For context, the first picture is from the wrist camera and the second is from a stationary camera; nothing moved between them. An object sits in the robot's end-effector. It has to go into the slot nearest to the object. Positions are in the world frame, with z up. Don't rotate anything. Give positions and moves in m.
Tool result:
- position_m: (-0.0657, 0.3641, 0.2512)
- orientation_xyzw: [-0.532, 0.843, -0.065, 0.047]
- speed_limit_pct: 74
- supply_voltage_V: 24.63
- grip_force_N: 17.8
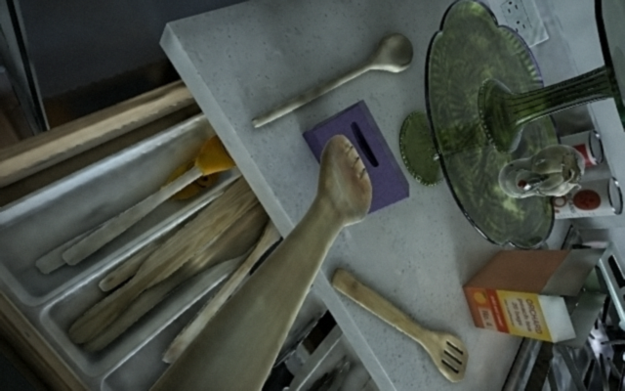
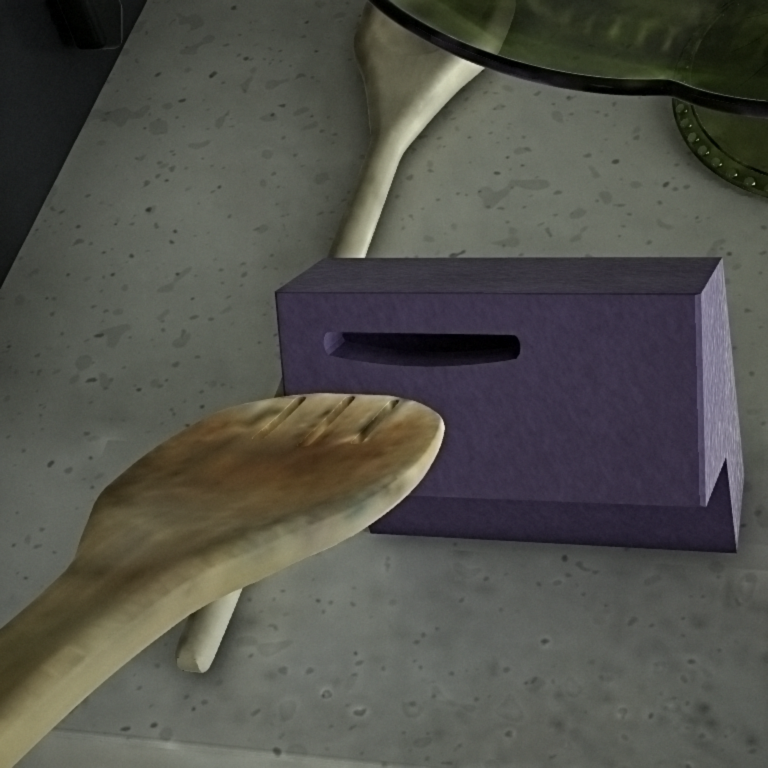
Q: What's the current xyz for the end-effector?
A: (-0.0657, 0.3641, 0.2512)
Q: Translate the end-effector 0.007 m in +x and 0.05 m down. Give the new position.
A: (-0.0587, 0.3641, 0.2012)
